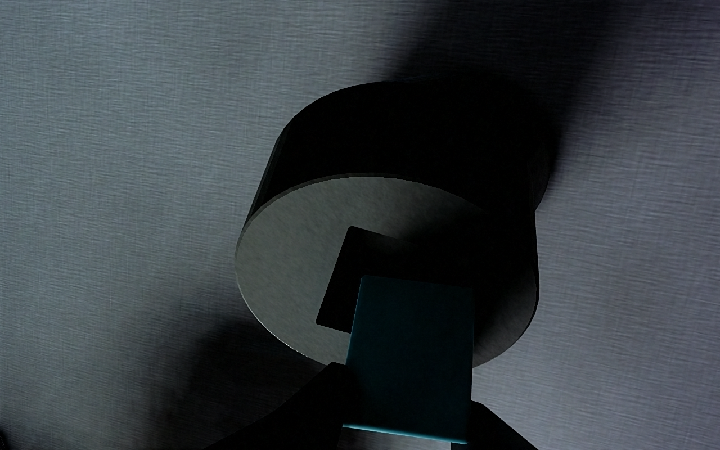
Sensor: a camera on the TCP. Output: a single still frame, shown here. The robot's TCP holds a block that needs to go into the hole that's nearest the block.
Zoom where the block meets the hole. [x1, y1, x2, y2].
[240, 80, 610, 450]
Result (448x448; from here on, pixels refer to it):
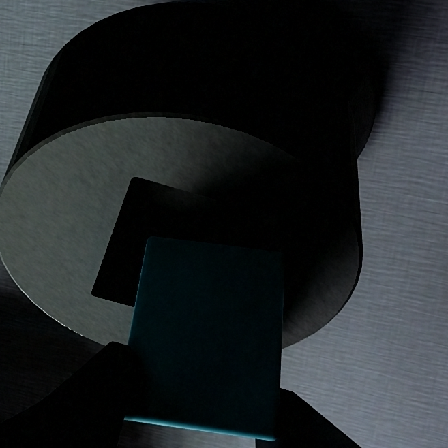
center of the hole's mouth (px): [172, 257]
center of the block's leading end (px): [209, 297]
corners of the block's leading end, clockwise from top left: [147, 233], [286, 250], [262, 353], [145, 337]
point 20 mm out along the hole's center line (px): [161, 331]
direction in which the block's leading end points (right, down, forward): [0.15, -0.73, 0.67]
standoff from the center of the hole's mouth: 4.3 mm
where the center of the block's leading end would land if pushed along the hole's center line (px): [211, 282]
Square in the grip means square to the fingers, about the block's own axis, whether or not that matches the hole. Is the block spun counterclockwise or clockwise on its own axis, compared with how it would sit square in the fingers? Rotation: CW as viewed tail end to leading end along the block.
counterclockwise
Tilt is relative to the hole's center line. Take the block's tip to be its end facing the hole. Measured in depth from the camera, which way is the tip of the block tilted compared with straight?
Toward the camera
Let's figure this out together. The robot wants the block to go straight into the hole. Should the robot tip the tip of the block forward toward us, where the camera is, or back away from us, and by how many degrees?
Back away from us, 4 degrees.
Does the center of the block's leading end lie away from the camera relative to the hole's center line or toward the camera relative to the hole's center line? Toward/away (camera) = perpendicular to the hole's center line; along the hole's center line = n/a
away
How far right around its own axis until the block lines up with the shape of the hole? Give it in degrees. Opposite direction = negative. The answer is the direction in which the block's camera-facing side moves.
13
